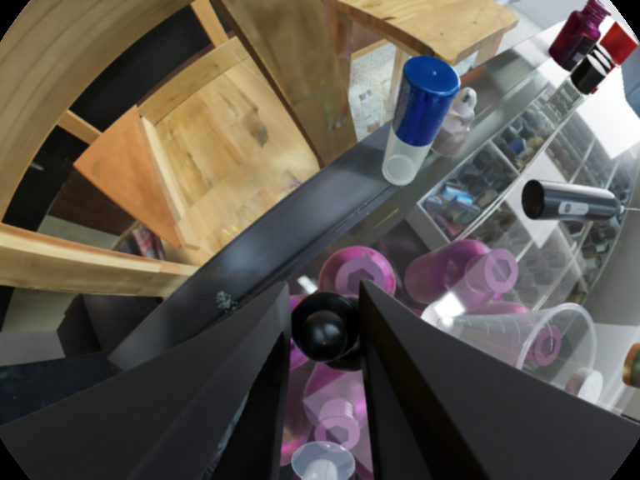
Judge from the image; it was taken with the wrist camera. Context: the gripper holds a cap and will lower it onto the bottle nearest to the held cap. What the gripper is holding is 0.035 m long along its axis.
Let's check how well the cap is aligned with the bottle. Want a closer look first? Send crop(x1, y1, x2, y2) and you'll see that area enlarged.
crop(240, 230, 400, 390)
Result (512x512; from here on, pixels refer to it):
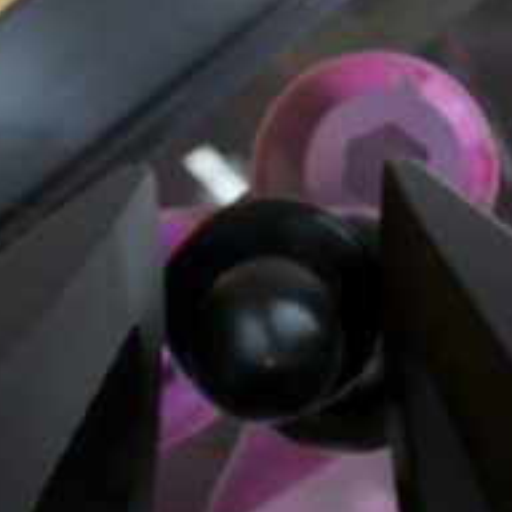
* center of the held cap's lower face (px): [275, 293]
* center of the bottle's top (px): [345, 377]
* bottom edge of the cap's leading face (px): [275, 390]
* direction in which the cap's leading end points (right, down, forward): [0.05, 0.17, 0.98]
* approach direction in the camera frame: [0.12, 0.18, 0.98]
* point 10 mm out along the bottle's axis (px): [344, 399]
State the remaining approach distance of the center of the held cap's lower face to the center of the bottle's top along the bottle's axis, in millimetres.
Hard to tell when looking along the axis: probably 0 to 10 mm. A look from the side would settle it.
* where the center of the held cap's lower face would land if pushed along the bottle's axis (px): [278, 289]
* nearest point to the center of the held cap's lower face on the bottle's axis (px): [345, 383]
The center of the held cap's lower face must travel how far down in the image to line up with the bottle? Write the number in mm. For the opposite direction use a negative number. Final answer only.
10.2
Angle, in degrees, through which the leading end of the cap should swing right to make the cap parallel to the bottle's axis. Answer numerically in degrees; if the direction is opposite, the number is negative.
3.8
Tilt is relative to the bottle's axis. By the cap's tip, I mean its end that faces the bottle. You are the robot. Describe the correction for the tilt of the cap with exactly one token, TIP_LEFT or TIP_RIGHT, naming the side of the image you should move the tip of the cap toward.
TIP_RIGHT
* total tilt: 3.8°
